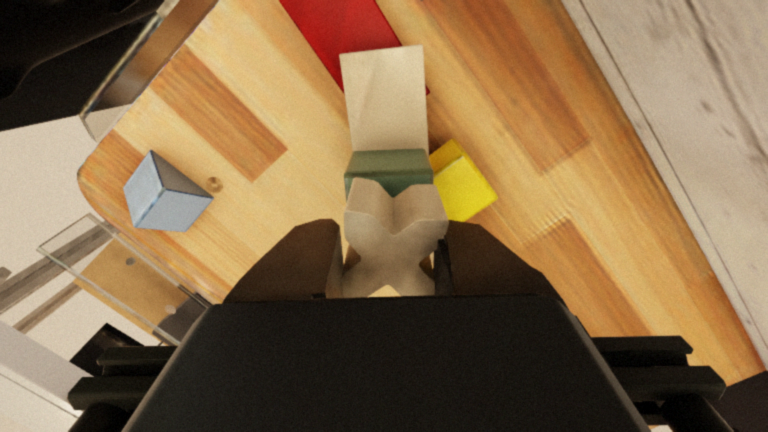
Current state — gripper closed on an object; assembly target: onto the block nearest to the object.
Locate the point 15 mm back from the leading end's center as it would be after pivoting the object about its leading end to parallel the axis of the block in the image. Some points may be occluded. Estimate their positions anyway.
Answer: (391, 242)
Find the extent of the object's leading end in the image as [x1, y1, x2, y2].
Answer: [348, 176, 437, 257]
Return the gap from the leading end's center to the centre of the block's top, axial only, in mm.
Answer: 9.8 mm
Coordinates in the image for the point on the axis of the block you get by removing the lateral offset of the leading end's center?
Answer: (390, 227)
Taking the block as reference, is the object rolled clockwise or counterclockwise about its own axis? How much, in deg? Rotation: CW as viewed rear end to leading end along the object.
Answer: Clockwise, 8 degrees
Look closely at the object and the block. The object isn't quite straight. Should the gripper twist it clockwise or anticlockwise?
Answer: anticlockwise
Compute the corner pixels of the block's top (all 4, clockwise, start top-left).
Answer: (342, 173), (434, 169), (433, 251), (350, 254)
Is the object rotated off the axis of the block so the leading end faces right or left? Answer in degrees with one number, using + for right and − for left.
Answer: 0
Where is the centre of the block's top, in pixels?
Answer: (390, 214)
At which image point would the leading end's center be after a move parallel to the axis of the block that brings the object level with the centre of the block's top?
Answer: (390, 206)
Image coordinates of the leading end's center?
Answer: (390, 218)
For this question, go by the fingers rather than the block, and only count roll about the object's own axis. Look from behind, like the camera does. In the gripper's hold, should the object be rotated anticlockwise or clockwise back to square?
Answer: It should be rotated anticlockwise by 8 degrees.
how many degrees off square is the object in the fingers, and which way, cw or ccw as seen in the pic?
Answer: 8° cw
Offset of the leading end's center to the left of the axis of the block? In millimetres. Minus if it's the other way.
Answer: -0.1
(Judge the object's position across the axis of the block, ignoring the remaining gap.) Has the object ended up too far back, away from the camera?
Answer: No
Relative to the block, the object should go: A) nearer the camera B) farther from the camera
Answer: B
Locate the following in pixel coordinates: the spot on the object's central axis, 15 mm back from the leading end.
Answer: (390, 242)
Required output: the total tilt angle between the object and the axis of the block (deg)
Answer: 0 degrees
